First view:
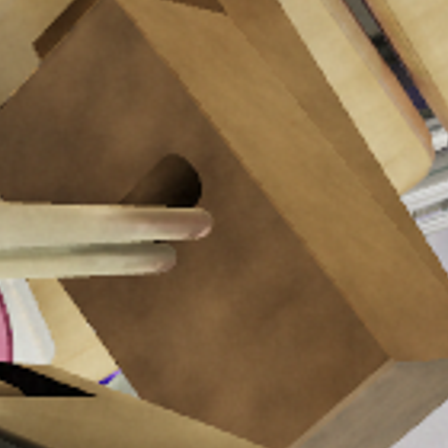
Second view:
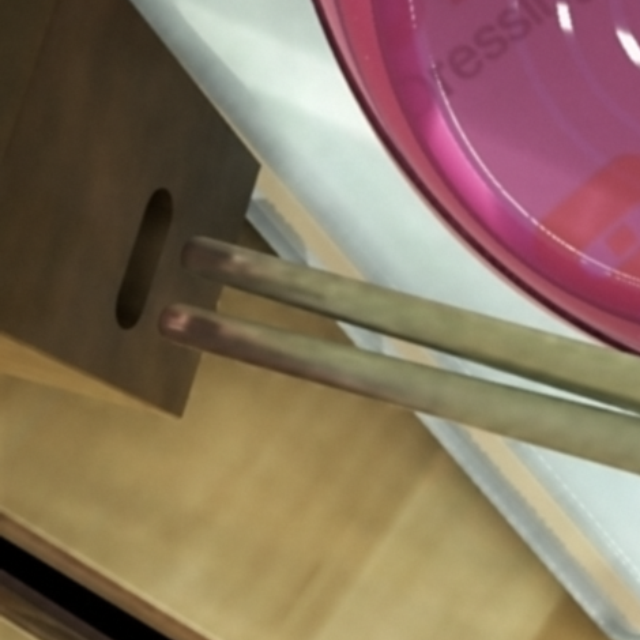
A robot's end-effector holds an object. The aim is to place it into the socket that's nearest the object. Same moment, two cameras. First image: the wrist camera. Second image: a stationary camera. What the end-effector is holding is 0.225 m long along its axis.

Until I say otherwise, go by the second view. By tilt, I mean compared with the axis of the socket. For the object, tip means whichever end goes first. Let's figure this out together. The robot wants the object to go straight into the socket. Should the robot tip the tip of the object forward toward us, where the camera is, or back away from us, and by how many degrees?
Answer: Forward toward us, 3 degrees.

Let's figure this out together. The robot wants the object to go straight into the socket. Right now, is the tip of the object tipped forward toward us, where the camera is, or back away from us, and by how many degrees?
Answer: Back away from us, 3 degrees.

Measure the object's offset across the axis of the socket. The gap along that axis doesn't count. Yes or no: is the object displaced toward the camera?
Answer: Yes

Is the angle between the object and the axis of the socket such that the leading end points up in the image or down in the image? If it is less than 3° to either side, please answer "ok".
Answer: ok
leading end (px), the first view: (184, 240)
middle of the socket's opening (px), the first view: (156, 204)
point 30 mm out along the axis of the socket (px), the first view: (29, 194)
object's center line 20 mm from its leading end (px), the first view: (107, 241)
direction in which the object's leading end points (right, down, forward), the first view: [0.58, -0.02, 0.82]
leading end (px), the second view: (174, 285)
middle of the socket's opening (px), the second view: (145, 258)
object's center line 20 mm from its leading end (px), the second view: (371, 340)
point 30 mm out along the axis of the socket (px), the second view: (427, 335)
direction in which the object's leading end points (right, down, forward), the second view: [-0.96, -0.27, 0.06]
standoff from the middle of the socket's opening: 7 mm
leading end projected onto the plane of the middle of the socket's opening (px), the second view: (105, 267)
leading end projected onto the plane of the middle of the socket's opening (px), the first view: (211, 242)

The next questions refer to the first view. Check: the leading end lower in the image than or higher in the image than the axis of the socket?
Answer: lower

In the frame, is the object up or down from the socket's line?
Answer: It's down from the line in the frame.
